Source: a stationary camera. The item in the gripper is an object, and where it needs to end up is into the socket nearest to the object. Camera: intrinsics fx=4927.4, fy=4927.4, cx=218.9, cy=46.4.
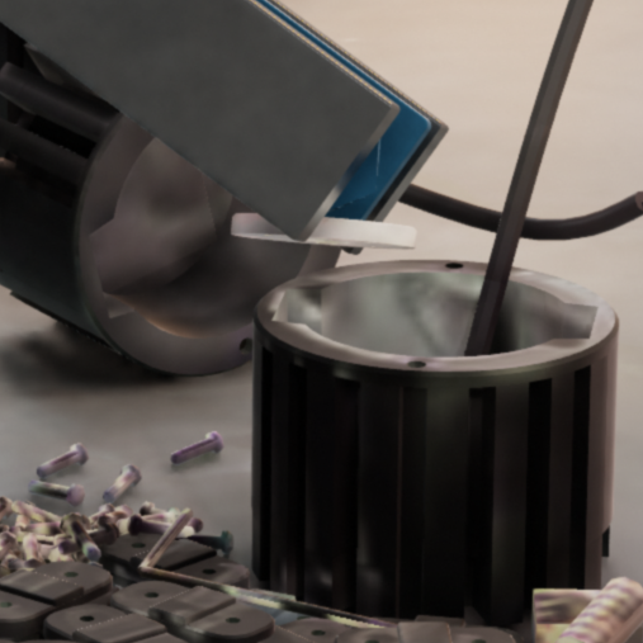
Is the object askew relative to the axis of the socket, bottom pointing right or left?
Left

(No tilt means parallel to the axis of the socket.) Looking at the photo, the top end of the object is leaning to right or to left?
right

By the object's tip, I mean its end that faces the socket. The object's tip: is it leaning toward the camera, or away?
toward

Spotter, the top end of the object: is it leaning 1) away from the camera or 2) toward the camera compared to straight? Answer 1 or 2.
1

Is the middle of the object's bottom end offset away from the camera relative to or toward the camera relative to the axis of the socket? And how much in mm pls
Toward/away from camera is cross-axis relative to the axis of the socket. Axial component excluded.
Away, 2 mm

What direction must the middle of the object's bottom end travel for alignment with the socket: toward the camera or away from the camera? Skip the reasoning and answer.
Toward
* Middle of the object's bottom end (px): [323, 241]
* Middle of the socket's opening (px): [435, 313]
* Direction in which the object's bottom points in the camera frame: [-0.08, 0.99, -0.08]
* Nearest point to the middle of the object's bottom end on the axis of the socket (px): [437, 248]
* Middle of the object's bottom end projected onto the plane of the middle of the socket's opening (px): [322, 306]
